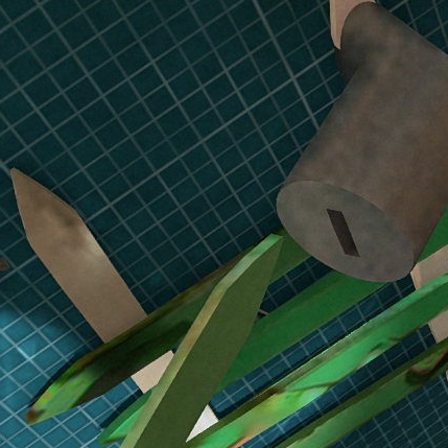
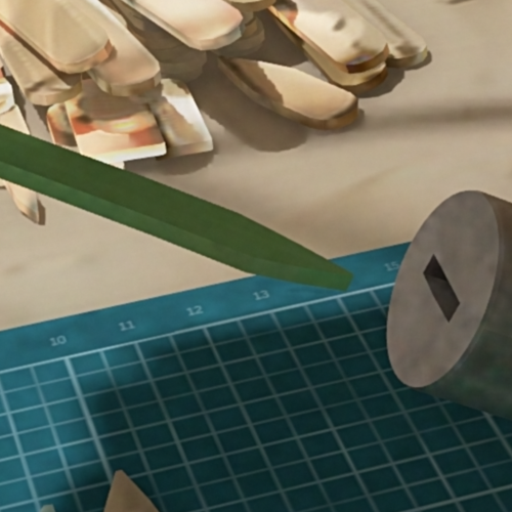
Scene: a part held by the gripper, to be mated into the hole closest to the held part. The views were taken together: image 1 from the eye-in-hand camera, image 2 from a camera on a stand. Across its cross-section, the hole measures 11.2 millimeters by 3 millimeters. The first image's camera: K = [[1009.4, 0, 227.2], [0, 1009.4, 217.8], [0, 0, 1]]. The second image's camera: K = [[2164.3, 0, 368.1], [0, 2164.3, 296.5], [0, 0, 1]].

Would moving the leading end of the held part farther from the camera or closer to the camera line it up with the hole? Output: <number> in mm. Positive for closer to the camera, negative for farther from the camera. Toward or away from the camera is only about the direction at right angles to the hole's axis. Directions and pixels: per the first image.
-1.8
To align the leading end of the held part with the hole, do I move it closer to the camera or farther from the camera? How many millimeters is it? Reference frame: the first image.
1.8 mm farther
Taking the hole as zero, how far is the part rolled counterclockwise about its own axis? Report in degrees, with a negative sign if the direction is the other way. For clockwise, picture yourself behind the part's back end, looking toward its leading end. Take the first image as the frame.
0
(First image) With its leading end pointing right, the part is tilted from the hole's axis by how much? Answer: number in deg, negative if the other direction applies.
0
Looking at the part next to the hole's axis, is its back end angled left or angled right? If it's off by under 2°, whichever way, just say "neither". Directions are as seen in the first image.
neither
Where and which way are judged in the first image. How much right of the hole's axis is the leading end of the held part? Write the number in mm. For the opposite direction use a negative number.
-8.3
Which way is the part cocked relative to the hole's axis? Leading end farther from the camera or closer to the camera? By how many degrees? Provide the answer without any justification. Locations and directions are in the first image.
2° farther
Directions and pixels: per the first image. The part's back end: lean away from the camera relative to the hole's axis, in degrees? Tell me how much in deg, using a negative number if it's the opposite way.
-2
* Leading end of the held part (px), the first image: (277, 236)
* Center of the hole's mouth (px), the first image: (343, 233)
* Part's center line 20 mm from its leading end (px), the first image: (212, 340)
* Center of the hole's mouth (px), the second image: (440, 288)
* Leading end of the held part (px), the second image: (349, 282)
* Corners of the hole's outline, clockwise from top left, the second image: (434, 252), (460, 303), (447, 324), (422, 273)
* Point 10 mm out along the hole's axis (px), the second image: (366, 262)
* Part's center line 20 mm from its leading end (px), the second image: (199, 226)
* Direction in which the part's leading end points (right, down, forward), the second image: [0.85, 0.31, 0.42]
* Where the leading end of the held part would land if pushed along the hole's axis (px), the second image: (403, 300)
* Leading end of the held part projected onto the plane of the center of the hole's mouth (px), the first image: (300, 200)
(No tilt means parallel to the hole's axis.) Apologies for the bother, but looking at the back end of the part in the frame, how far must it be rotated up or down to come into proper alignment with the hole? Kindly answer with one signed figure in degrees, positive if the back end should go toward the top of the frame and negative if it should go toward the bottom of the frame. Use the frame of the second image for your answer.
-2°
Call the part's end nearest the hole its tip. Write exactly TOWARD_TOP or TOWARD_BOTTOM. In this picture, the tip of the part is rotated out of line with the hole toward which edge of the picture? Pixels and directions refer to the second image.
TOWARD_BOTTOM
